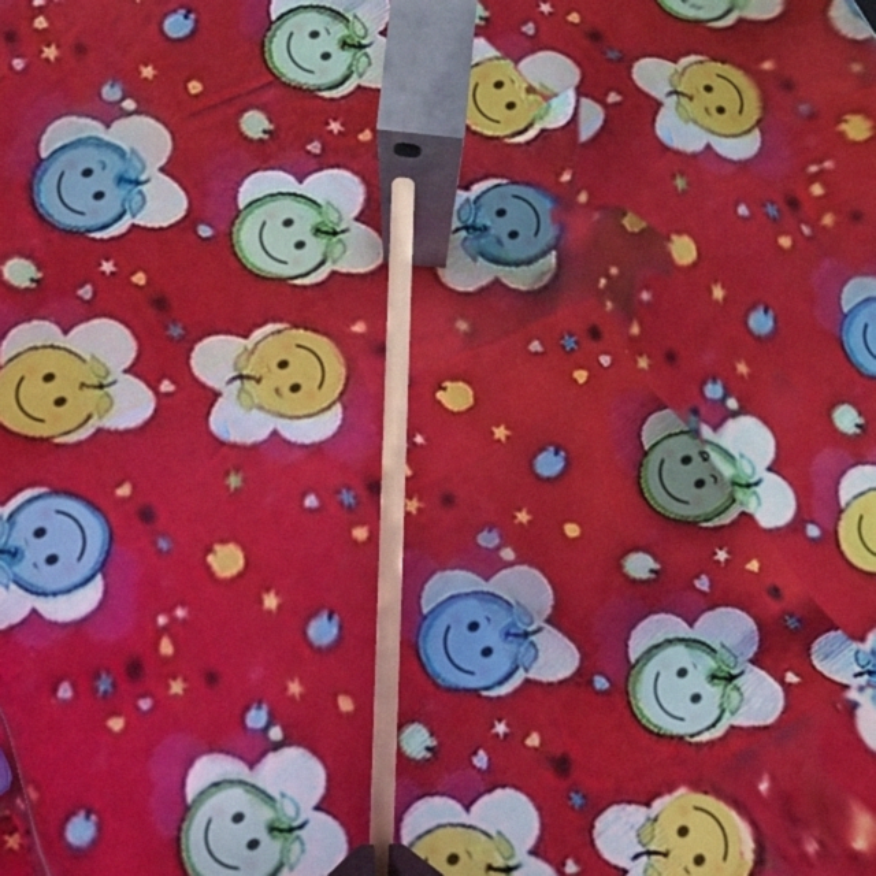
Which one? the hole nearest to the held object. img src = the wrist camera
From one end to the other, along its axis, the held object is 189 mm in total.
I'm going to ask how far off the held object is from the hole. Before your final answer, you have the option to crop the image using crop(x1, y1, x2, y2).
crop(280, 120, 520, 360)
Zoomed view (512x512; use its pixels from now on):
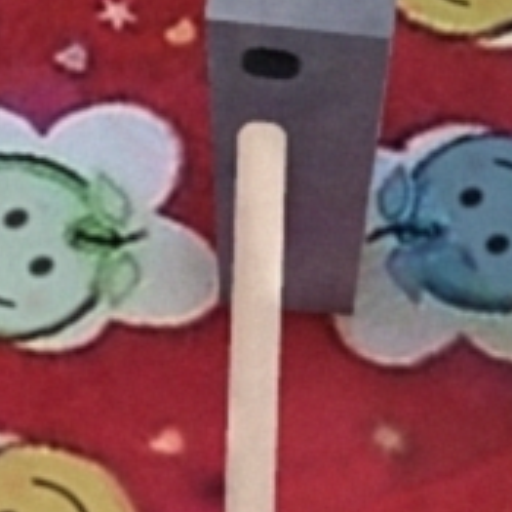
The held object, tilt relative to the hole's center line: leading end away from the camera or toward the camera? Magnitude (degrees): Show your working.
Leading end at (262, 131)
30 mm back along its center line: (252, 423)
If it were straight, that would be at (231, 422)
The difference has a component of 0.8 px toward the camera
At about 3.21 px/mm, that's 0.8 / 3.21 = 0.2 mm
Its back end leans asin(0.2 / 30) = 0° that way
So: 0°
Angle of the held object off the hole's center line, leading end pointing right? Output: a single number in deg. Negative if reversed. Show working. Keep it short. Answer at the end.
Leading end at (262, 131)
30 mm back along its center line: (252, 423)
If it were straight, that would be at (231, 422)
The difference has a component of 20.7 px right
At about 10.49 px/mm, that's 20.7 / 10.49 = 2.0 mm
Its back end leans asin(2.0 / 30) = 4° that way, so its leading end points left
So: -4
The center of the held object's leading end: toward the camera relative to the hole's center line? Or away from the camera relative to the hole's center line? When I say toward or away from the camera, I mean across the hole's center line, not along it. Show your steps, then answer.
Leading end at (262, 131), hole at (271, 63)
Gap along the axis ≈ 6.0 mm
Pushed straight in, it lands at (268, 75)
Its miss has a component of 11.8 px away from the camera
Scale that way ≈ 5.0 px/mm
Offset = 11.8 / 5.0 = 2.4 mm
So: Away
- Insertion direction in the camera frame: [0.09, -0.98, 0.18]
